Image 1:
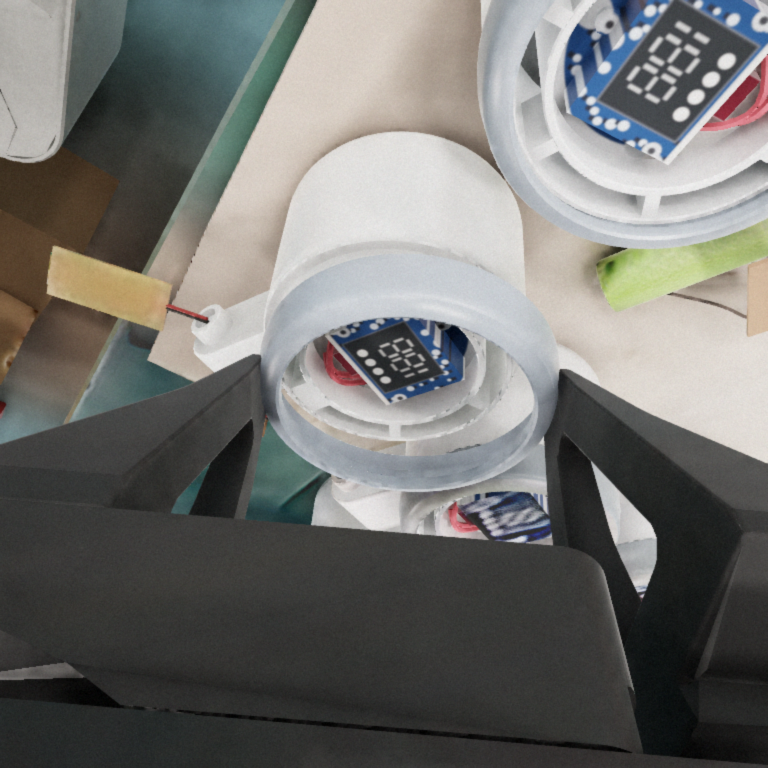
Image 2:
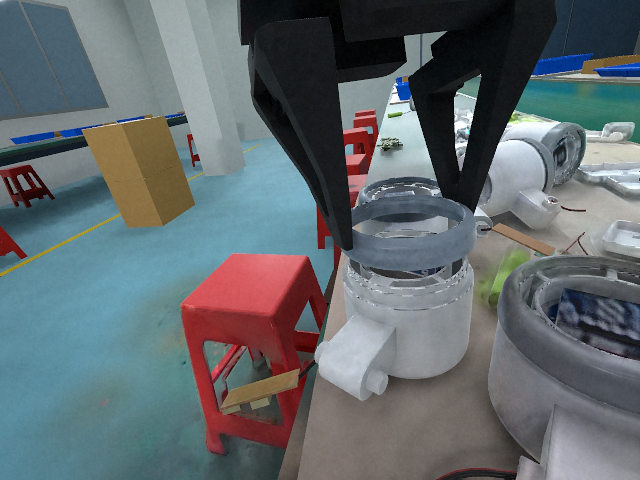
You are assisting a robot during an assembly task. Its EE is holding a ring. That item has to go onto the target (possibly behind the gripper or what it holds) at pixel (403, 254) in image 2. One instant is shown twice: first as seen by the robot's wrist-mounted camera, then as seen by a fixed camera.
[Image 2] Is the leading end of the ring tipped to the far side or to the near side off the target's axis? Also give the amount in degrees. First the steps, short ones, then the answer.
If it were straight, the ring would be seen about 63° from end-on
It's seen about 64° from end-on
Its rear end leans 64 - 63 = 1° to the far side, so its leading end points to the near side
Answer: 1° to the near side
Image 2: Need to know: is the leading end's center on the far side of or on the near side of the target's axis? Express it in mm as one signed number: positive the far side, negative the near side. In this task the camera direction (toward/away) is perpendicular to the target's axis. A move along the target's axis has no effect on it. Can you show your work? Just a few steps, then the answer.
Image 2: leading end at (403, 236), target at (403, 254)
Image 1: leading end at (408, 370), target at (391, 369)
Let g be the gap along the axis, d the offset away from image 2's camera, and s the offset to the right in image 2
s ≈ 0.0 mm
In image 2 it looks 8.2 mm out along the axis: 0.86 g + 0.51 d = 8.2
In image 1 it looks -0.1 mm out along the axis: 0.74 g - 0.58 d + 0.33 s = -0.1
Solving: g = 5.4 mm, d = 7.0 mm
Answer: 7.0
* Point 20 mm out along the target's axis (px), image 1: (384, 444)
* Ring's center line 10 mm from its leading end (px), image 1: (405, 407)
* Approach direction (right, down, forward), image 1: [0.07, -0.75, 0.65]
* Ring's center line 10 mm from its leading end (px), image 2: (403, 216)
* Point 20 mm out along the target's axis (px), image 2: (403, 213)
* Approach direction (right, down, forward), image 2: [0.14, 0.88, 0.45]
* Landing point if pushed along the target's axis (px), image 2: (403, 246)
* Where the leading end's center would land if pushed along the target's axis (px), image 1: (410, 351)
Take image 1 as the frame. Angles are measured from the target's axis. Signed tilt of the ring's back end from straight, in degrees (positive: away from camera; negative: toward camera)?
-2°
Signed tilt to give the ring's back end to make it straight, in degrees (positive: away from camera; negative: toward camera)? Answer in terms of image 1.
+2°
